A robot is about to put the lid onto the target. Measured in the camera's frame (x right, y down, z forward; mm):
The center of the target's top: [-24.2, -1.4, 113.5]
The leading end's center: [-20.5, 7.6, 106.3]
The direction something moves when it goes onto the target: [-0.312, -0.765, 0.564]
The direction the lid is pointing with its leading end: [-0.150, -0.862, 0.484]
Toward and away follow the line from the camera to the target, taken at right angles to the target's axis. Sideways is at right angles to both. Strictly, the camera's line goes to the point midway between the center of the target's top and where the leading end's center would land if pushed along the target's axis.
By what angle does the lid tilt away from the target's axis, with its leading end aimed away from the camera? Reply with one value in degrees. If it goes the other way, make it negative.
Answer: -7
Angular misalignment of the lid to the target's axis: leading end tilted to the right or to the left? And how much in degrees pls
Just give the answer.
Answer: right, 9°
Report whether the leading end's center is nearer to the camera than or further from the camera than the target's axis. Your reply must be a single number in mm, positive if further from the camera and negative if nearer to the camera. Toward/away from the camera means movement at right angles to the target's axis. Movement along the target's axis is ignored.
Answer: -0.5
